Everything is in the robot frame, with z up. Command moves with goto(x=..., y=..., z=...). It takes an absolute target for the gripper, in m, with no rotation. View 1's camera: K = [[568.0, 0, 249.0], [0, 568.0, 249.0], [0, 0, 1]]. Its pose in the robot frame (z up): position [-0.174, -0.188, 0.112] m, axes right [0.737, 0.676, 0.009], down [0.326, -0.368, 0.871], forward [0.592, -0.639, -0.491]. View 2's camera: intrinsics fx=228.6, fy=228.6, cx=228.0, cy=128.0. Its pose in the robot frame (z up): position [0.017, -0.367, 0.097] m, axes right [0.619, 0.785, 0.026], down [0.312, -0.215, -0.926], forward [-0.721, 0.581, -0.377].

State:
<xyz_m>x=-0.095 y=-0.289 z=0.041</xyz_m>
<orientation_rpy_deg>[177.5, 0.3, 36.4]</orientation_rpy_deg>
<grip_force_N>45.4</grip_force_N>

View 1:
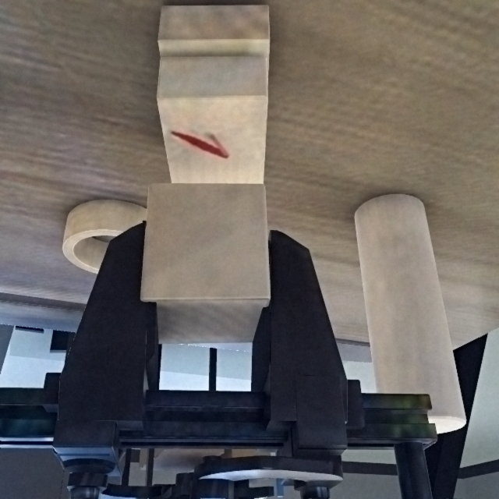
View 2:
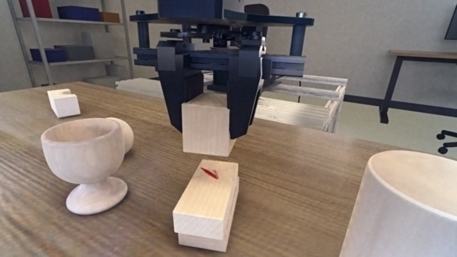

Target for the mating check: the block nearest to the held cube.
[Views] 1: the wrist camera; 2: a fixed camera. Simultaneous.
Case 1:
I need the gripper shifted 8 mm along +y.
goto(x=-0.095, y=-0.281, z=0.041)
